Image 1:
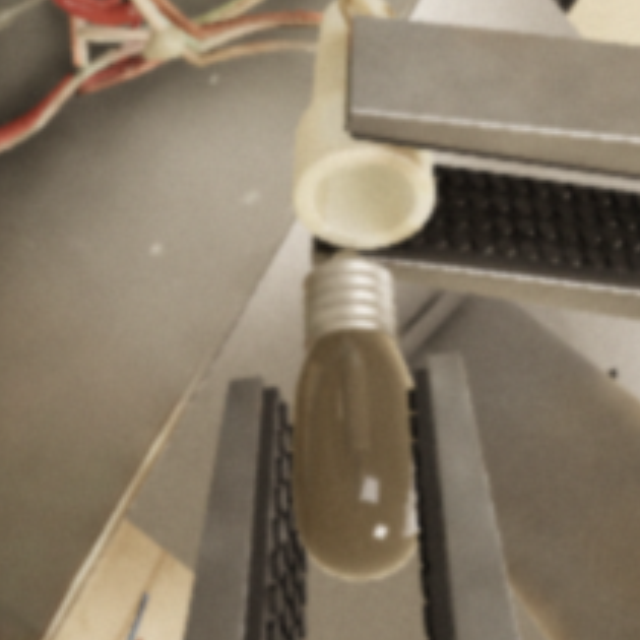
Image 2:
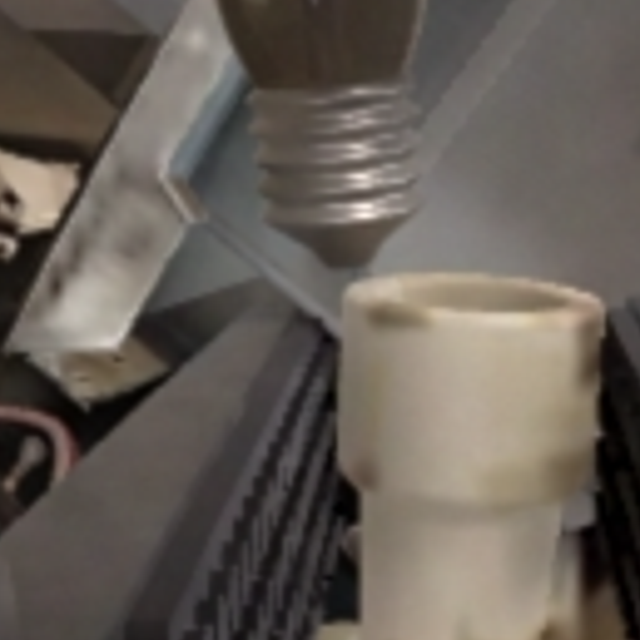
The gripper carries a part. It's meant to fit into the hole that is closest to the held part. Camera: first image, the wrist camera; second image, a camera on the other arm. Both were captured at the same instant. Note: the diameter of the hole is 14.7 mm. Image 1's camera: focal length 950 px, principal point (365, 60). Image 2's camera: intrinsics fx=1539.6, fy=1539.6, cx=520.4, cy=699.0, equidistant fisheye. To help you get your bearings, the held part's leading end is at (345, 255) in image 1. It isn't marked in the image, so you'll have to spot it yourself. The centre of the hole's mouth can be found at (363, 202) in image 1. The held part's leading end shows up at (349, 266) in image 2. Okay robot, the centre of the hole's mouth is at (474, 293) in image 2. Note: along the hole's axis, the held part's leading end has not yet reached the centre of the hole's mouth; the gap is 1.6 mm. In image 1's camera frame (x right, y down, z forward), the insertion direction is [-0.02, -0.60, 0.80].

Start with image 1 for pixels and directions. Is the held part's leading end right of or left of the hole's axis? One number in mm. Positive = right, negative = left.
-2.8

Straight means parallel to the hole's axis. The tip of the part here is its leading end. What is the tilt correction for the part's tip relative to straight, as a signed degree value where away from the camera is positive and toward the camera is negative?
+9°

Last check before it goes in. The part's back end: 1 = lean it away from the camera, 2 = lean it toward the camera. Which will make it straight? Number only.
2

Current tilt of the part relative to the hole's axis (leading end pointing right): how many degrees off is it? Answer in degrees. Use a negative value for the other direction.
-3

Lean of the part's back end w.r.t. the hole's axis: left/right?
Right

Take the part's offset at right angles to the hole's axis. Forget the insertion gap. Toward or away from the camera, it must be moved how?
Toward the camera

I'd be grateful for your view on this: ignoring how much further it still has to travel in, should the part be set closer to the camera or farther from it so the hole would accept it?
closer
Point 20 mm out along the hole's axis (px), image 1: (366, 310)
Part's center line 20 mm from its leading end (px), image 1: (353, 377)
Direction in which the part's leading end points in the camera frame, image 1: [-0.07, -0.71, 0.70]
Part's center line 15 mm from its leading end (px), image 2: (331, 87)
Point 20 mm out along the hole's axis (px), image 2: (490, 51)
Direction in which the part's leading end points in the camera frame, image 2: [0.07, 0.87, 0.49]
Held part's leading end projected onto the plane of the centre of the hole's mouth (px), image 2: (348, 285)
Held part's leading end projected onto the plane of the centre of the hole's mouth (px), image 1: (345, 248)

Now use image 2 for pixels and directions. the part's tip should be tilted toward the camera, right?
yes
